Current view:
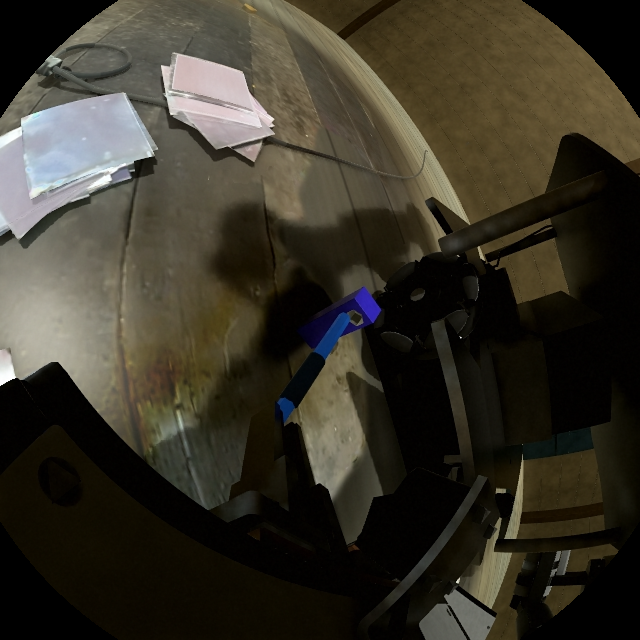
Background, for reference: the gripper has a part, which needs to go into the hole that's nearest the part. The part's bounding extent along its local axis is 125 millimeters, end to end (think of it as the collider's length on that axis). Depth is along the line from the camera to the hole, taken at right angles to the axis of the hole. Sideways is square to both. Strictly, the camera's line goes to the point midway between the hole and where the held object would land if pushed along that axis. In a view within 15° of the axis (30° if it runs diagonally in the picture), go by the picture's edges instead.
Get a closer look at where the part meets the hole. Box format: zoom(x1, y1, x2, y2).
zoom(290, 260, 390, 360)
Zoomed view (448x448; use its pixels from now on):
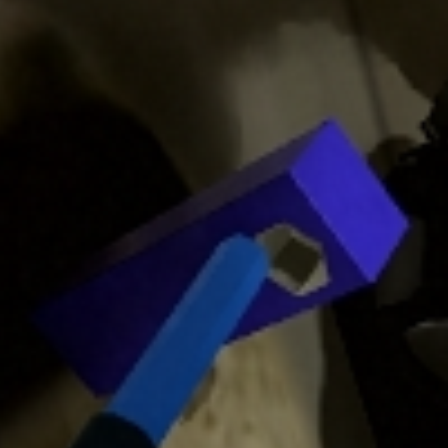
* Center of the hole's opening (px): (291, 259)
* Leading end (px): (245, 256)
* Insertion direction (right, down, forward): [0.49, -0.55, 0.67]
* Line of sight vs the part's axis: 44 degrees
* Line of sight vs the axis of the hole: 42 degrees
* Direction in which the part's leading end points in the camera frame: [0.45, -0.59, 0.67]
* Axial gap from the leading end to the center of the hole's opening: 17 mm
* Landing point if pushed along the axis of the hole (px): (287, 203)
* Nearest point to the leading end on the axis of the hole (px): (250, 314)
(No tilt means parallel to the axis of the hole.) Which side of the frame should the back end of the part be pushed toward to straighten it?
Left
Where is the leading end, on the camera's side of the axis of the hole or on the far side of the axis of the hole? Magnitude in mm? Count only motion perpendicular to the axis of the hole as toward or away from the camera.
Camera's side, 10 mm
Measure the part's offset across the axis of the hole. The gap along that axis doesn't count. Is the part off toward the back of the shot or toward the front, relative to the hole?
Toward the front
